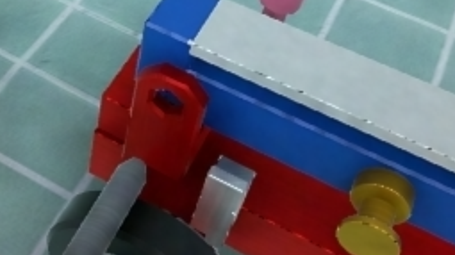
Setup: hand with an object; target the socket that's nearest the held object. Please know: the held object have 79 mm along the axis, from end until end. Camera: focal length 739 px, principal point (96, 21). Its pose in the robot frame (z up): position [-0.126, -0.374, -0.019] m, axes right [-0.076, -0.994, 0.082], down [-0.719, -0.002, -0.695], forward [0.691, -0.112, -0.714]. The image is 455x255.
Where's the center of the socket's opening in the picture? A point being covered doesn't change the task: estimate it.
(166, 104)
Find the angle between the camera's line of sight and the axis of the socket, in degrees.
52
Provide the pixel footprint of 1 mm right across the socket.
3.9
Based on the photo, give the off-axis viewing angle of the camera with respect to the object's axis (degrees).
56
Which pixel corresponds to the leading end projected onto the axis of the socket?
(143, 140)
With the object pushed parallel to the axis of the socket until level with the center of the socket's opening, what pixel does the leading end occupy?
(160, 128)
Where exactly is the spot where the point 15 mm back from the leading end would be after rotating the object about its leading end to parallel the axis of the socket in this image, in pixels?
(110, 207)
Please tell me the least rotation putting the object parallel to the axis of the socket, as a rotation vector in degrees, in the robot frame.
[-1, -1, -1]
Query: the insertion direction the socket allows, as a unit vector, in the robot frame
[0.83, -0.55, 0.00]
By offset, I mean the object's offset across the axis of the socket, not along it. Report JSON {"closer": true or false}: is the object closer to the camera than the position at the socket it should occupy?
{"closer": false}
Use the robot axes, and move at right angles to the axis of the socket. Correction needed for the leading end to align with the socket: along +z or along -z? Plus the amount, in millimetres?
10.1 mm +z
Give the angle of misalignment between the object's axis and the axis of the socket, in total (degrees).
1
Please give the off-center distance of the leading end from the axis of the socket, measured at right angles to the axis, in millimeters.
10.1
